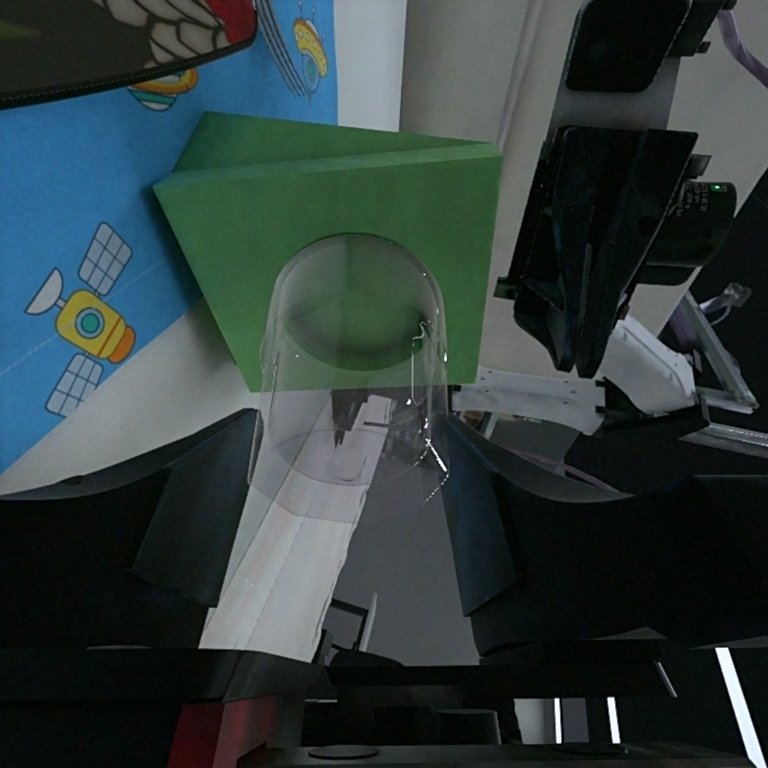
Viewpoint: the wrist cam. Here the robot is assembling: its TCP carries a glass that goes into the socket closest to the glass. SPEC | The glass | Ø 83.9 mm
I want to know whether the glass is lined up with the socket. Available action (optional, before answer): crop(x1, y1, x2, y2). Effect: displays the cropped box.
crop(180, 110, 570, 500)
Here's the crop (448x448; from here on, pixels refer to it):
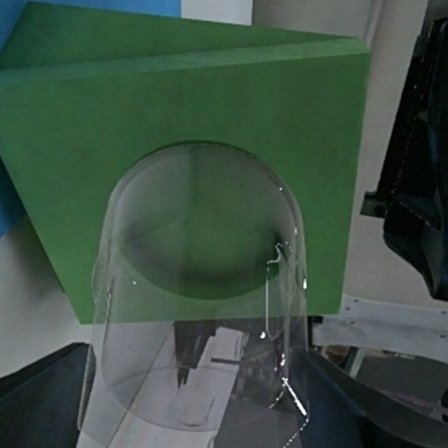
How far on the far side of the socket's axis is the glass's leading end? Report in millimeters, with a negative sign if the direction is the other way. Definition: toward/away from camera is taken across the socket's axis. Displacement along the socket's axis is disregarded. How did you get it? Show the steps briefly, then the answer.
Leading end at (205, 238), socket at (204, 231)
Gap along the axis ≈ 13.3 mm
Pushed straight in, it lands at (207, 221)
Its miss has a component of 10.3 px nearer to the camera
Scale that way ≈ 1.86 px/mm
Offset = 10.3 / 1.86 = 5.5 mm
Final answer: -5.5
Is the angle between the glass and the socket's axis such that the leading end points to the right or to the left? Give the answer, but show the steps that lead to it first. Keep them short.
Leading end at (205, 238)
50 mm back along its center line: (199, 321)
If it were straight, that would be at (194, 320)
The difference has a component of 5.4 px to the right
At about 2.88 px/mm, that's 5.4 / 2.88 = 1.9 mm
Its back end leans asin(1.9 / 50) = 2° that way, so its leading end points to the left
Final answer: left
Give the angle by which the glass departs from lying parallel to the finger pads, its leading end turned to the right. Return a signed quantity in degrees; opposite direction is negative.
0
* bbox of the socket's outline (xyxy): [111, 140, 297, 299]
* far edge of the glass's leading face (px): (195, 307)
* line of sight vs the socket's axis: 34°
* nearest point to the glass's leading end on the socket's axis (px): (202, 248)
